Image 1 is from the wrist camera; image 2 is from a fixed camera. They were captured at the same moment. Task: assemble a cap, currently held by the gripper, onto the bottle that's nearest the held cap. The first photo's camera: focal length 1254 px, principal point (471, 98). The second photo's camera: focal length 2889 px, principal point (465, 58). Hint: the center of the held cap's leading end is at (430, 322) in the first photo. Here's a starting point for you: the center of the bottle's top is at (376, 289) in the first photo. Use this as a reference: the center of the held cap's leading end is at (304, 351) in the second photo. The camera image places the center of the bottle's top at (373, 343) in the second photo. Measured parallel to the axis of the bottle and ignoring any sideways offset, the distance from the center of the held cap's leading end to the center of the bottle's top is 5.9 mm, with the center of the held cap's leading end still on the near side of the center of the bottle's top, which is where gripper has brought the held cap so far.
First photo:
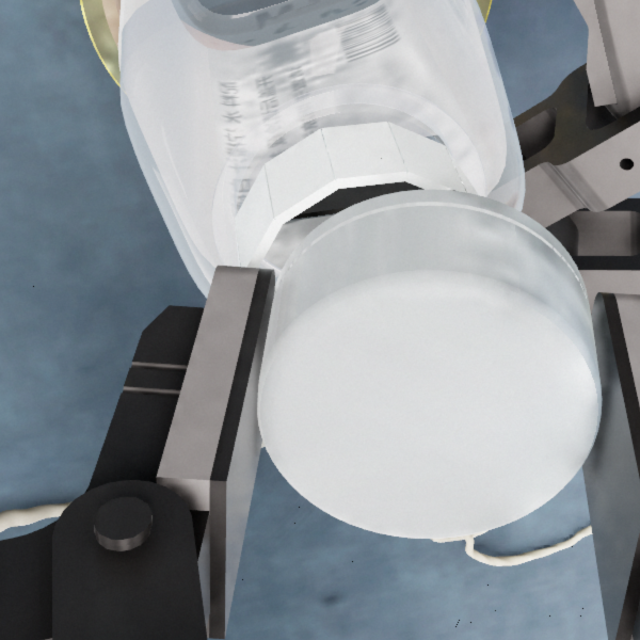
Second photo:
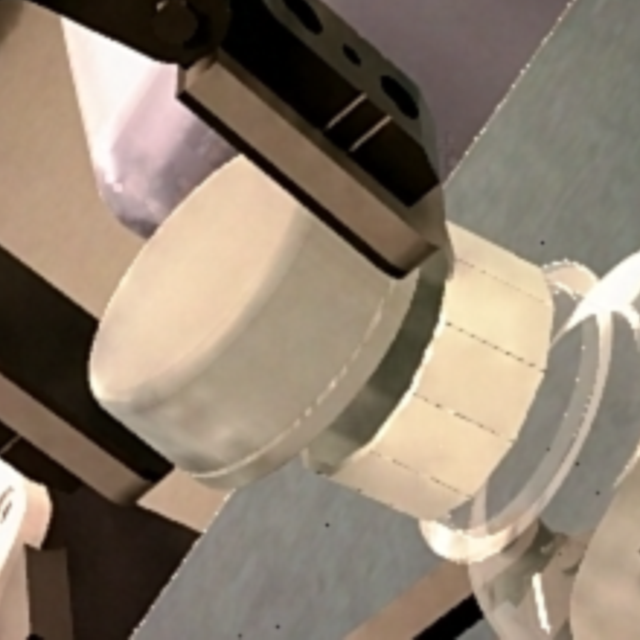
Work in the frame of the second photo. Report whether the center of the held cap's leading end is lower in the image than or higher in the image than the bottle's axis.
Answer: lower

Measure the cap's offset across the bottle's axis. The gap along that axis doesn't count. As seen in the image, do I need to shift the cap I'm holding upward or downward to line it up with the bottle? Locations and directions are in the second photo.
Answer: upward

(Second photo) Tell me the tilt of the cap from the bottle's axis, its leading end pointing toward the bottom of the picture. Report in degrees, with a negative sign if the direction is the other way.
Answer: 12

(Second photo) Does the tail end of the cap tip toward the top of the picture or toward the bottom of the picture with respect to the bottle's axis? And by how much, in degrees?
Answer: 12° up

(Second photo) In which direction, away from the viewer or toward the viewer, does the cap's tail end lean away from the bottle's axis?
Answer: toward

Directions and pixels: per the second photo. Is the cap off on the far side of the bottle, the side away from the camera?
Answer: Yes

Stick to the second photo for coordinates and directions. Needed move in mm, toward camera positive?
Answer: 4.4 mm

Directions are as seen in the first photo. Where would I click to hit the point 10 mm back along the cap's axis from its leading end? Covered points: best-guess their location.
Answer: (430, 374)

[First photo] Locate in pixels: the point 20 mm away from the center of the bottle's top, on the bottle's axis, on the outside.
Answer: (403, 384)

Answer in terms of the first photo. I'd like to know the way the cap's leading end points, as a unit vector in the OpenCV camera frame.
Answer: [-0.03, -0.48, 0.88]

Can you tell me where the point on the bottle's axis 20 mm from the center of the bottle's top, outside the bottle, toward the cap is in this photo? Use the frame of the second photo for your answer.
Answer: (234, 275)

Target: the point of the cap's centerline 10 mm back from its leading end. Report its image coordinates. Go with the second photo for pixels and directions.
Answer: (244, 304)

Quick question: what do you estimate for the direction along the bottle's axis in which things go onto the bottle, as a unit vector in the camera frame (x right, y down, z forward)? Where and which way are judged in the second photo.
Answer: [0.82, 0.44, 0.37]

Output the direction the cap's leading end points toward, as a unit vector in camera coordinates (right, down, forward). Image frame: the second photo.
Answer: [0.70, 0.61, 0.37]

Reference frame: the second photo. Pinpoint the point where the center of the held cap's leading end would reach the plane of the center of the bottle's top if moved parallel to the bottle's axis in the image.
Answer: (344, 371)

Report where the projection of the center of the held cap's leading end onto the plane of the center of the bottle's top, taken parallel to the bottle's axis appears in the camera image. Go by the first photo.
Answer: (421, 296)
